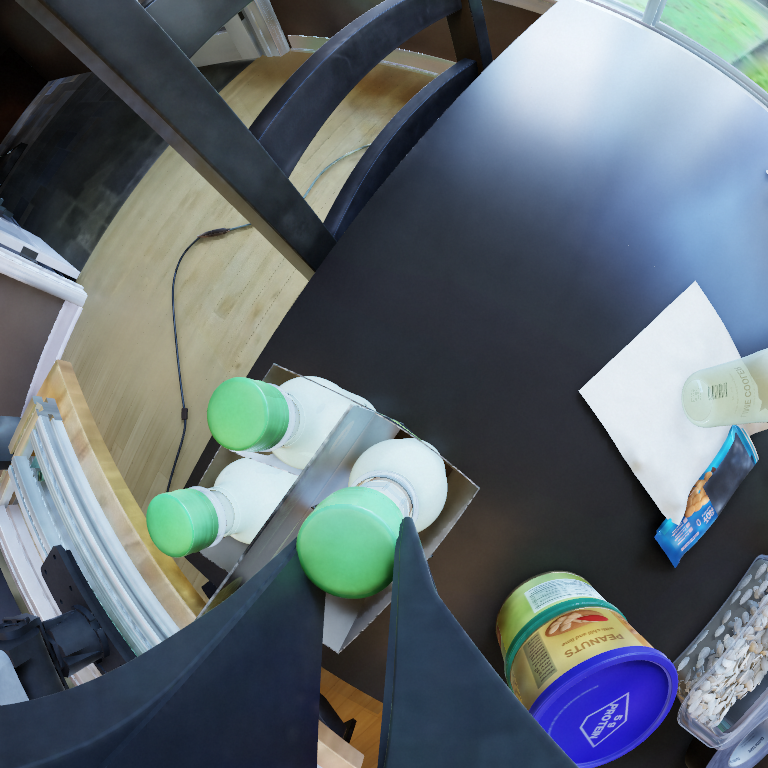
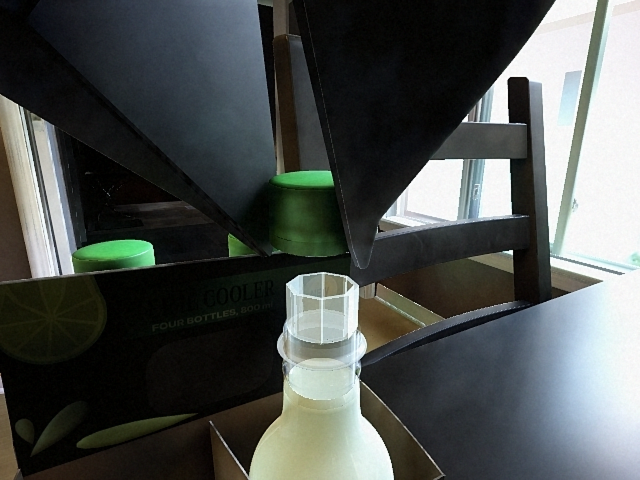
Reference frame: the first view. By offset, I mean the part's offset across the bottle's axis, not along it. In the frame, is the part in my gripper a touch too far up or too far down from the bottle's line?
down
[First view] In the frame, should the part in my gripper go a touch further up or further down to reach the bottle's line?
up
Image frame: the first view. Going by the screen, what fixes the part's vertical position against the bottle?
Bring it higher
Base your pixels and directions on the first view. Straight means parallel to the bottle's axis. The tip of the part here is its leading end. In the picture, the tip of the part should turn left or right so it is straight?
right
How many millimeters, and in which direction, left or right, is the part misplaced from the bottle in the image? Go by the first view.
1 mm, left
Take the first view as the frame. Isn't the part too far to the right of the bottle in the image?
No
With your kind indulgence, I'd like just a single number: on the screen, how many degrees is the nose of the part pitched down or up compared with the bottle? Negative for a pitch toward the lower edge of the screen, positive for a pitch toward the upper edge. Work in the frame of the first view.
+5°
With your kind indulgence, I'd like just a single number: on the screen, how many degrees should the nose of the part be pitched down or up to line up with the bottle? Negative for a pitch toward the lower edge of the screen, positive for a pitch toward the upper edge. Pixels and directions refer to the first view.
-5°
